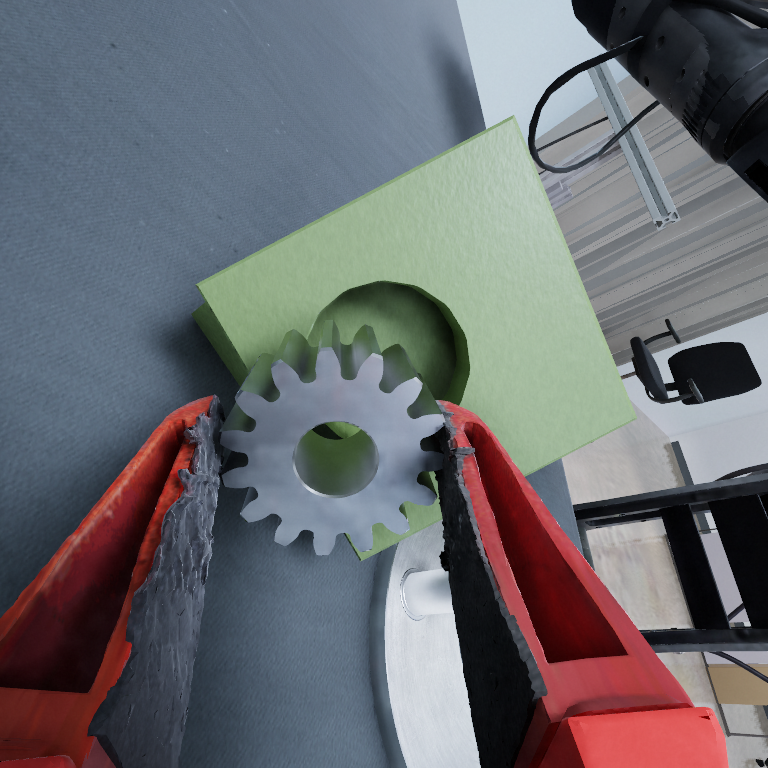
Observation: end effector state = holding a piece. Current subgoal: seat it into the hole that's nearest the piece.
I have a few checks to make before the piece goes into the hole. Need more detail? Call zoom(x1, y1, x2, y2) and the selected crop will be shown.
zoom(70, 140, 510, 580)
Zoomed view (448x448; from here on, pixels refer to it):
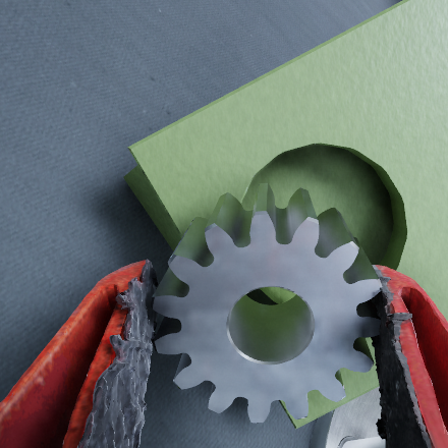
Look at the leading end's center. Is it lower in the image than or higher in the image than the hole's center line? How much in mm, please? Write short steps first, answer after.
Leading end at [271, 274], hole at [322, 231]
Gap along the axis ≈ 11.5 mm
Pushed straight in, it lands at [272, 263]
Its miss has a component of 30.4 px toward the bottom of the picture
Scale that way ≈ 3.88 px/mm
Offset = 30.4 / 3.88 = 7.8 mm
Answer: lower, 7.8 mm
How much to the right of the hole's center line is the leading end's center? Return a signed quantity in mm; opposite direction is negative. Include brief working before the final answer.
Leading end at [271, 274], hole at [322, 231]
Gap along the axis ≈ 11.5 mm
Pushed straight in, it lands at [272, 263]
Its miss has a component of 50.4 px to the left
Scale that way ≈ 3.96 px/mm
Offset = 50.4 / 3.96 = 12.7 mm
Answer: -12.7
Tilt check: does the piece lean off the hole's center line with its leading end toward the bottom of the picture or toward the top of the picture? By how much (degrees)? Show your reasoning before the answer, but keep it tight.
Leading end at [271, 274]
20 mm back along its center line: [271, 313]
If it were straight, that would be at [269, 300]
The difference has a component of 12.6 px toward the bottom of the picture
At about 5.03 px/mm, that's 12.6 / 5.03 = 2.5 mm
Its rear end leans asin(2.5 / 20) = 7° that way, so its leading end points toward the top of the picture
Answer: up, 7°
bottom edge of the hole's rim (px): [322, 314]
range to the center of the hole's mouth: 12.2 cm
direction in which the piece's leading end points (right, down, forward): [-0.09, -0.32, 0.94]
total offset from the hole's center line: 14.9 mm
